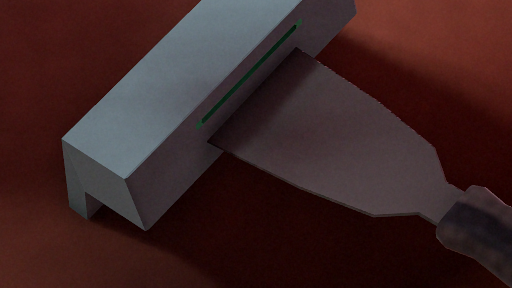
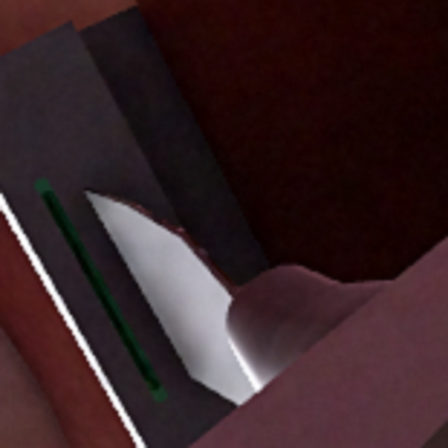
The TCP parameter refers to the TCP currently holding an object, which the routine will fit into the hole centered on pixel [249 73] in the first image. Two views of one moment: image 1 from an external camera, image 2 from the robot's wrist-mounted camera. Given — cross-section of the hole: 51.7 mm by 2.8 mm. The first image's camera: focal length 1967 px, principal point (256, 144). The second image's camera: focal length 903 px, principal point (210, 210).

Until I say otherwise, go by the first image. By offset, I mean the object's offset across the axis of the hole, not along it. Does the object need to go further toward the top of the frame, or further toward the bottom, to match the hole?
Further toward the top
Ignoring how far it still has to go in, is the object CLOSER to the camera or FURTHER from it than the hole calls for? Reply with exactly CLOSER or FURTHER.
FURTHER
